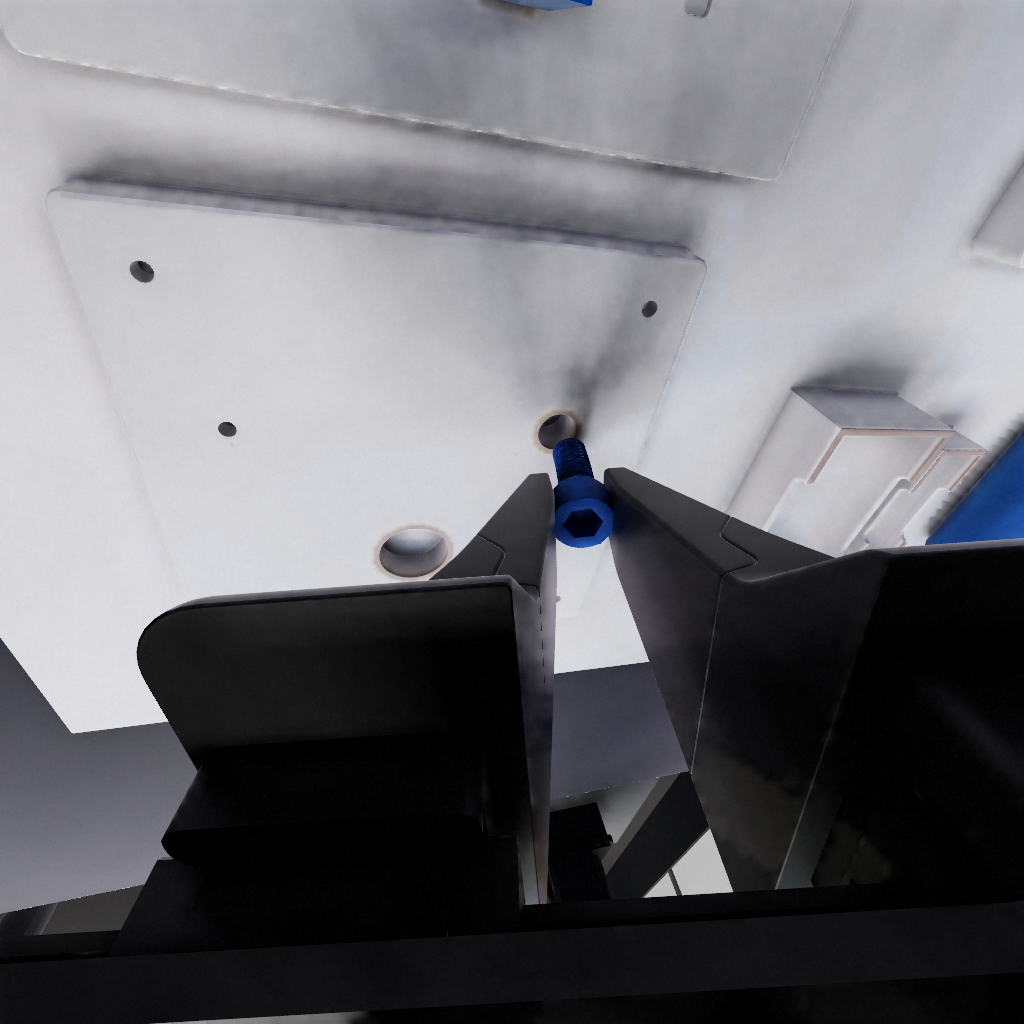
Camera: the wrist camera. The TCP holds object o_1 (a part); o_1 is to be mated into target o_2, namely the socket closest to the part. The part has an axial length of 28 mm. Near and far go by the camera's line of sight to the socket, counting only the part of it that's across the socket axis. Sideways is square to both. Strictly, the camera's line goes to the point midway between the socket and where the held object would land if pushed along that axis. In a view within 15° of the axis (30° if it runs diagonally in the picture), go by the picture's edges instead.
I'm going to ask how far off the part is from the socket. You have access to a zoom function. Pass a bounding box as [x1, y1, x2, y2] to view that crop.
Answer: [510, 360, 700, 550]
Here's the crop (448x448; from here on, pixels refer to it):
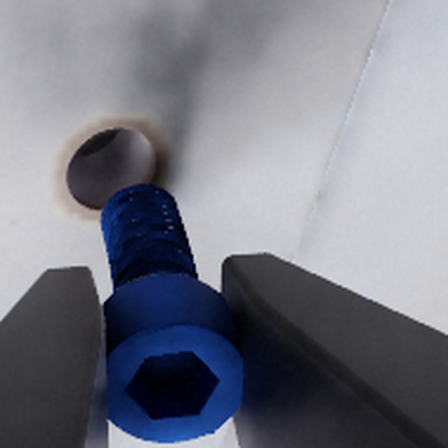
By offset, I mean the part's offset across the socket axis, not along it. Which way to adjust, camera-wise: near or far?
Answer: Near.
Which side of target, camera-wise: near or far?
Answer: Far.
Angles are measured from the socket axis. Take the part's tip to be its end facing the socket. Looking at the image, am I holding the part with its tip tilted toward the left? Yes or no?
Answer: No
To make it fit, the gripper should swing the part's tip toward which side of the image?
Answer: Left
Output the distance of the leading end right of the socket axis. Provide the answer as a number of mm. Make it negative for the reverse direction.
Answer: 0
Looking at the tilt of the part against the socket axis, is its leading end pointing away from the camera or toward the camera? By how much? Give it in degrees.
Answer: away, 11 degrees
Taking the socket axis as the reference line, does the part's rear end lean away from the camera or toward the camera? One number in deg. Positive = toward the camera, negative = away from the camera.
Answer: 11
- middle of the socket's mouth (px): (110, 171)
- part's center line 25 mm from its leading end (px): (168, 363)
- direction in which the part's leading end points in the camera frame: [-0.01, -0.59, 0.81]
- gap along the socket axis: 2 mm
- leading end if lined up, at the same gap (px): (117, 183)
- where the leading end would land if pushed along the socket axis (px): (133, 204)
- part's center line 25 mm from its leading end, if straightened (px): (229, 382)
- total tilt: 14 degrees
